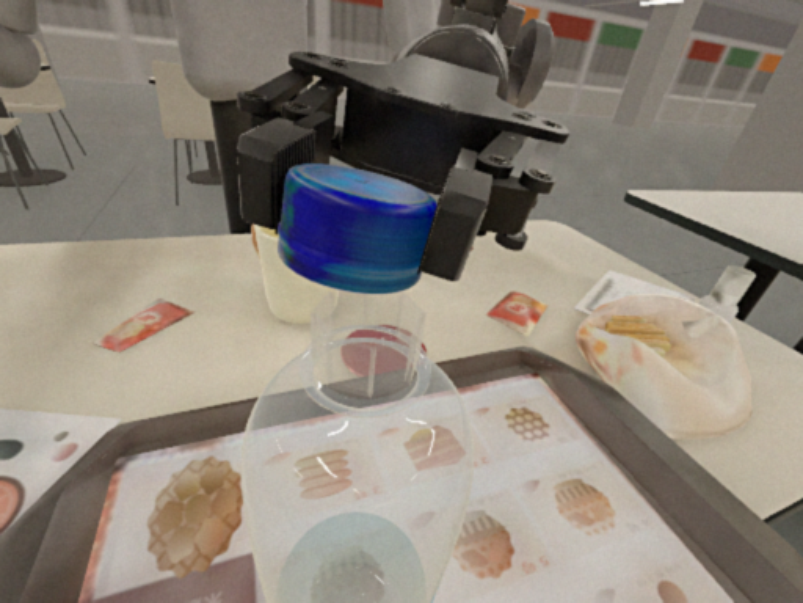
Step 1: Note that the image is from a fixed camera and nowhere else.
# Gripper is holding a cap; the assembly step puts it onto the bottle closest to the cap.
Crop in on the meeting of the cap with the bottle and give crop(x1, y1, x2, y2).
crop(220, 160, 480, 420)
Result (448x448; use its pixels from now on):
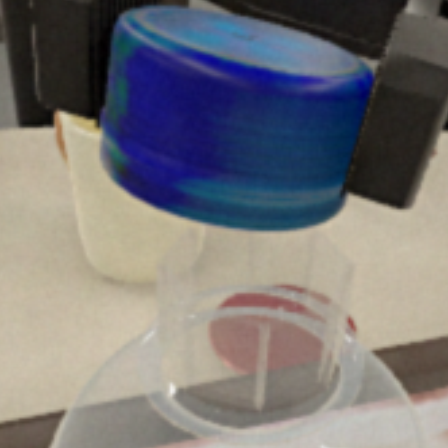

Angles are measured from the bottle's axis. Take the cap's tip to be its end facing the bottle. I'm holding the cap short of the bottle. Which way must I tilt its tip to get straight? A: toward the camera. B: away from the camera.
B

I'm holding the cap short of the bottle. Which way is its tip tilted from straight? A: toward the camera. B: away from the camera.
A

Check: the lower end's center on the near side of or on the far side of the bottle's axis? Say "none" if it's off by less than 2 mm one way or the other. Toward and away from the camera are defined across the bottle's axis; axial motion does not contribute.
Far side

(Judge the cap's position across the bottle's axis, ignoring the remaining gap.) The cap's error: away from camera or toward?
Away from the camera.

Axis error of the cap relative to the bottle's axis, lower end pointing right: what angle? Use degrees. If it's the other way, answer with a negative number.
-8

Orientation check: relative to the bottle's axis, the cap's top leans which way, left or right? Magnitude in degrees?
Right, 8 degrees
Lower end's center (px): [227, 173]
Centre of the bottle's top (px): [258, 264]
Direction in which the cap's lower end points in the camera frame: [-0.23, 0.86, 0.45]
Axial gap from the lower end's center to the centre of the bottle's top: 11 mm
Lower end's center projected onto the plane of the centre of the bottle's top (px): [225, 243]
